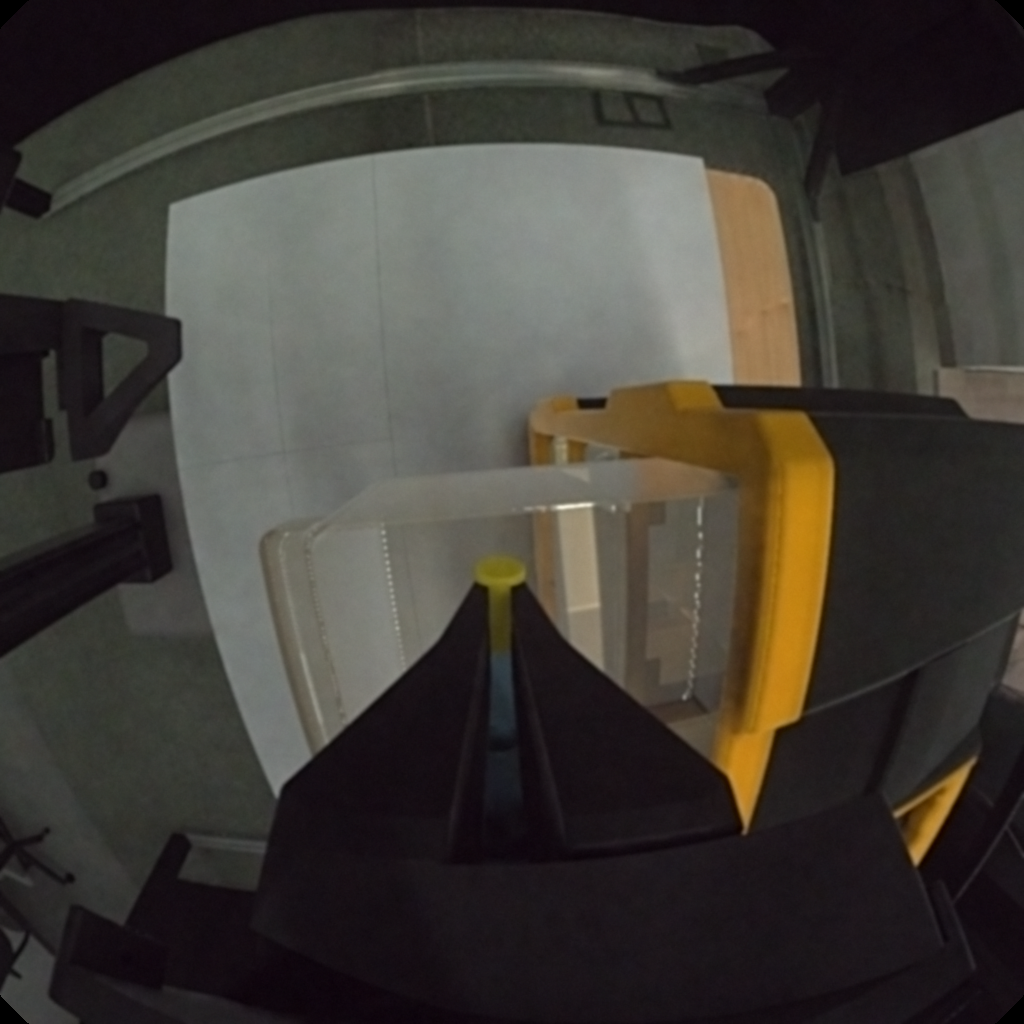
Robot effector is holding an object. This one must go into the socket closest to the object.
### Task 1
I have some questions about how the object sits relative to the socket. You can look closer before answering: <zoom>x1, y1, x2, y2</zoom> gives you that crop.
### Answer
<zoom>370, 510, 650, 790</zoom>
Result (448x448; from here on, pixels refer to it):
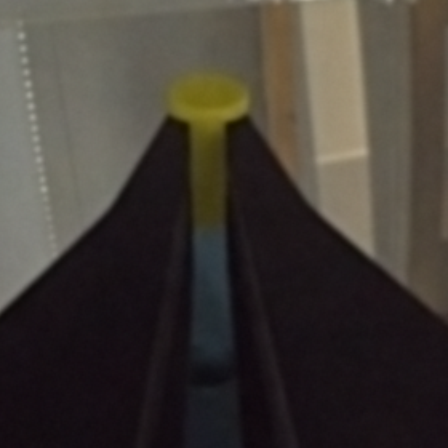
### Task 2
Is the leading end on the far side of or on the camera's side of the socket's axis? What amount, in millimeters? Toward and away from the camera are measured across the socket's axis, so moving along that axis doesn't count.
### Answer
far side, 5.6 mm
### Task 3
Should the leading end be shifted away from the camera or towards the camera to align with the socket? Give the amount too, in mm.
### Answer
towards, 5.6 mm
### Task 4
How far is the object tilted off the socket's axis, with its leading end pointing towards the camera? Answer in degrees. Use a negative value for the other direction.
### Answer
-10
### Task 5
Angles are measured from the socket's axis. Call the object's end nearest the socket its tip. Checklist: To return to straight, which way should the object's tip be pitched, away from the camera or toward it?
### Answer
The tip should be pitched 10° toward the camera.
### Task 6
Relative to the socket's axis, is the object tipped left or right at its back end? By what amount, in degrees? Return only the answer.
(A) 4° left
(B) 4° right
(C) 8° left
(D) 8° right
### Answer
B
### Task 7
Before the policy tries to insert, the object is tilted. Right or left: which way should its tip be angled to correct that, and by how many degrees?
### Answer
Right, 4 degrees
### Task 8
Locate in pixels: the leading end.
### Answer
[204, 223]
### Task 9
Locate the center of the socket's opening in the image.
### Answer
[205, 365]
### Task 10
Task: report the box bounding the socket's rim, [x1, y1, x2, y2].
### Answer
[169, 344, 240, 387]
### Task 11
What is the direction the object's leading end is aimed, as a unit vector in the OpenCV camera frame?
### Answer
[-0.03, 0.93, 0.37]
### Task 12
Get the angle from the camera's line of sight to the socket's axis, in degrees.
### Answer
52°
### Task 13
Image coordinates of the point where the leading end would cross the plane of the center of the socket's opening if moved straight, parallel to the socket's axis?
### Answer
[212, 345]
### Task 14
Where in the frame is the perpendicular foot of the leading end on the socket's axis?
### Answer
[196, 241]
